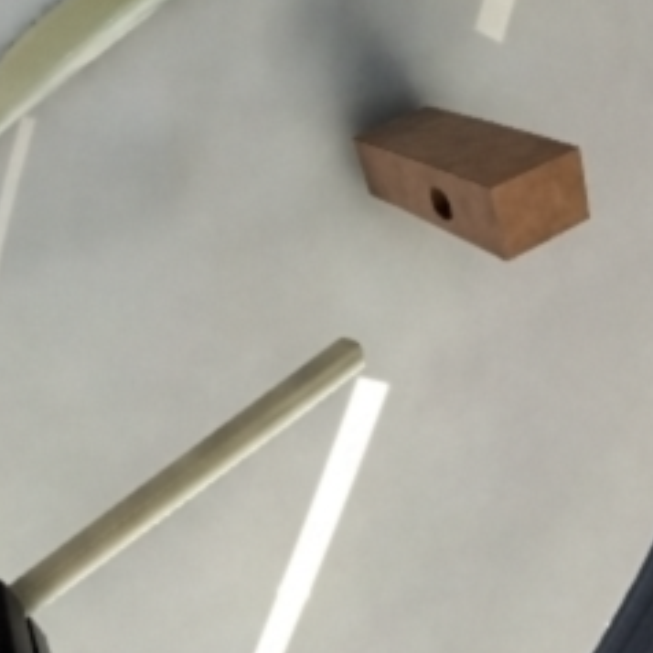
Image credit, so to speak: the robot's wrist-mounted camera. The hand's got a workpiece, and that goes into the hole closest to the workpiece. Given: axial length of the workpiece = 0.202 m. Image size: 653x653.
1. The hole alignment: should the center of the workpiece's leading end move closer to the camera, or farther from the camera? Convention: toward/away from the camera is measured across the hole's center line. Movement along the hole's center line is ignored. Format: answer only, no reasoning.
Farther
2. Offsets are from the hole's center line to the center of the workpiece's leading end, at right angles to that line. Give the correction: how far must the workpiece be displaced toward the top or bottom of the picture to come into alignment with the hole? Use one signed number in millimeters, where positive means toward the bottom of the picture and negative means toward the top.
-18.0 mm
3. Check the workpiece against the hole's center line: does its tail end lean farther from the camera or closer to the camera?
Closer
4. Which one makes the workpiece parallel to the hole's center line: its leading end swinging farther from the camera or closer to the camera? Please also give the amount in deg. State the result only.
16° closer
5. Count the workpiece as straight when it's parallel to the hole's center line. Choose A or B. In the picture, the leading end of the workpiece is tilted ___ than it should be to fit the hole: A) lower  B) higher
B
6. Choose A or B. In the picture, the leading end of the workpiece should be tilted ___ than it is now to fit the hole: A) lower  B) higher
A
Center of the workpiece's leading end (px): (354, 350)
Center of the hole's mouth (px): (440, 203)
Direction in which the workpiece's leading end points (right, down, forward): [0.75, -0.57, 0.32]
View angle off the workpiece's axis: 60°
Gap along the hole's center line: 32.3 mm
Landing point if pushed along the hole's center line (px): (486, 278)
